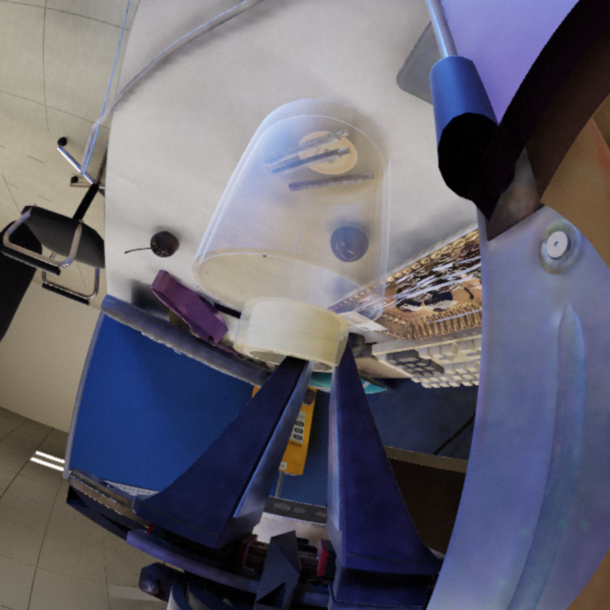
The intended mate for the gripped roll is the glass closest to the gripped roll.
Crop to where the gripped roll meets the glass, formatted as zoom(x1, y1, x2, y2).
zoom(140, 80, 490, 430)
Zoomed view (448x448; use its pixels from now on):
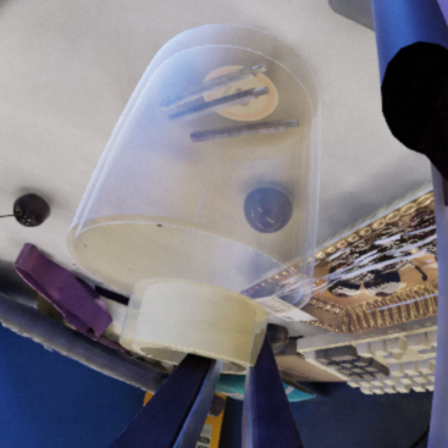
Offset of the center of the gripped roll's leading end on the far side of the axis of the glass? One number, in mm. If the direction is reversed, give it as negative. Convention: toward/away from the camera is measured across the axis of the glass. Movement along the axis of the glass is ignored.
-6.0
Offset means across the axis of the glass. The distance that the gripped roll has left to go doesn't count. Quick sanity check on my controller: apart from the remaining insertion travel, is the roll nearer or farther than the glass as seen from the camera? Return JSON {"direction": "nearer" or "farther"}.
{"direction": "nearer"}
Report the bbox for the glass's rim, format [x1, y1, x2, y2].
[73, 220, 302, 316]
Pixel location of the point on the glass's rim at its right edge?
[296, 304]
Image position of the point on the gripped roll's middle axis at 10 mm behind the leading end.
[193, 335]
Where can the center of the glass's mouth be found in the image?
[185, 279]
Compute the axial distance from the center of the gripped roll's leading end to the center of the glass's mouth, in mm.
8.6 mm
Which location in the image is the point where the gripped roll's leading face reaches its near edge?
[206, 282]
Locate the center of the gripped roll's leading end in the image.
[200, 303]
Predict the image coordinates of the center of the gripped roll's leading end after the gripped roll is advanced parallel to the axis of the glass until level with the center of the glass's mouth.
[205, 277]
